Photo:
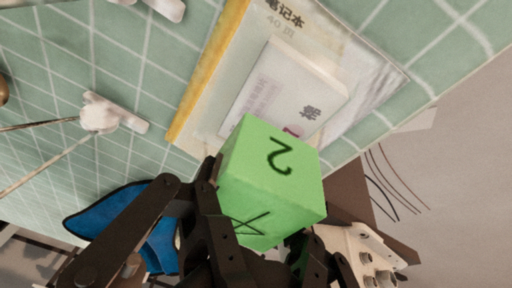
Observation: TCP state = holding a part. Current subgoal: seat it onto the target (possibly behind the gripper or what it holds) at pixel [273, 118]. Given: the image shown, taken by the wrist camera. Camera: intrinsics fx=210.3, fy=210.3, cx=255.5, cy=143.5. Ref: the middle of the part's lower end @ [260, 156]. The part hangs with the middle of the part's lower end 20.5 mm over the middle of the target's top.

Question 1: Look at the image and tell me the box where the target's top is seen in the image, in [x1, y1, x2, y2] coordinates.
[211, 32, 359, 169]
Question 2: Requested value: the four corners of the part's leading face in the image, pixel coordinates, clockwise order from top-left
[248, 107], [317, 149], [268, 192], [210, 162]
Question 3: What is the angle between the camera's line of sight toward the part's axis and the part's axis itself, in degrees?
42.9°
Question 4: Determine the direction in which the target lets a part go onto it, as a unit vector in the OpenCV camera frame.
[0.18, -0.68, 0.71]
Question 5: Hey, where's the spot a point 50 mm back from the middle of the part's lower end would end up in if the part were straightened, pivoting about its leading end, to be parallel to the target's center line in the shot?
[248, 206]
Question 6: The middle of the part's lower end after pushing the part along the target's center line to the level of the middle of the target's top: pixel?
[263, 141]
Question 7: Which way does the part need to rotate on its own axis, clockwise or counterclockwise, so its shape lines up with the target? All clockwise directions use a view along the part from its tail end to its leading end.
Counterclockwise
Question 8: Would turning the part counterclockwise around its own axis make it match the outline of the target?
Yes
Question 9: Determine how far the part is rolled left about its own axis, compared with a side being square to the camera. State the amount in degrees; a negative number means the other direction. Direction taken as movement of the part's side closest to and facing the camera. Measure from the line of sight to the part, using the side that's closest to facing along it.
-24.8
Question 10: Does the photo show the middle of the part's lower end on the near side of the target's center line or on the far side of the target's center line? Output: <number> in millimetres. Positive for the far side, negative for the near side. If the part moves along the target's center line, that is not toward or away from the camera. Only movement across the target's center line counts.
29.3
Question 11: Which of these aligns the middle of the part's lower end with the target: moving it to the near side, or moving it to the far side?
Near side
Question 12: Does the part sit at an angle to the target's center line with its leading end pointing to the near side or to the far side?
Far side
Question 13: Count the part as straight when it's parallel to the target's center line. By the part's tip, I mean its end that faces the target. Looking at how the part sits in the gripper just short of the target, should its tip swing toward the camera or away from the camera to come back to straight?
Its tip should swing 5.0° toward the camera.
